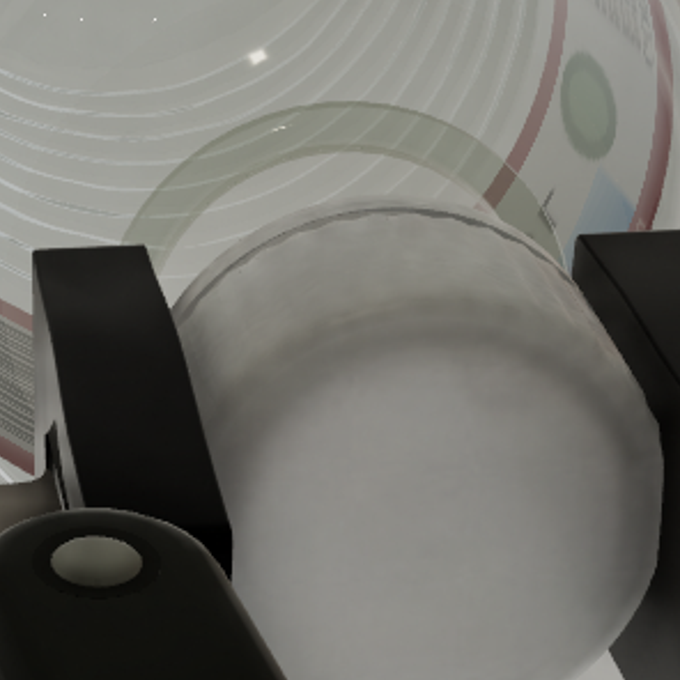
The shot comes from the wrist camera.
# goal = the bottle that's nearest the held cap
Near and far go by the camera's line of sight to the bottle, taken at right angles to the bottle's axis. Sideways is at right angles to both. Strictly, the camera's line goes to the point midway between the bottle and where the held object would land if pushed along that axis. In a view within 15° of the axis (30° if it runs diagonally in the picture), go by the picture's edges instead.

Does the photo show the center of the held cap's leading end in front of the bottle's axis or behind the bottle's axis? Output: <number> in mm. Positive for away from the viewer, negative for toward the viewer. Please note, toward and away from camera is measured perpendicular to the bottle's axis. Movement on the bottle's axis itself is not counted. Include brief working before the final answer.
Leading end at (372, 419), bottle at (337, 335)
Gap along the axis ≈ 9.3 mm
Pushed straight on, it lands at (347, 361)
Its miss has a component of 27.5 px away from the viewer
Scale that way ≈ 14.68 px/mm
Offset = 27.5 / 14.68 = 1.9 mm
Answer: 1.9
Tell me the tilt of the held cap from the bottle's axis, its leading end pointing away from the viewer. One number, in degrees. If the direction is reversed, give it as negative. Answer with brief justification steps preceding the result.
If it were straight, the held cap would be seen about 25° from end-on
It's seen about 26° from end-on
Its rear end leans 26 - 25 = 1° away from the viewer, so its leading end points toward the viewer
Answer: -1
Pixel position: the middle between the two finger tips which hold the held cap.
(348, 376)
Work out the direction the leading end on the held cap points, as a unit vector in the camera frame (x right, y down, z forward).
[-0.03, -0.38, 0.92]
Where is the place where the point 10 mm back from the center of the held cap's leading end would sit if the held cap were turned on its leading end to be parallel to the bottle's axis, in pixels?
(402, 488)
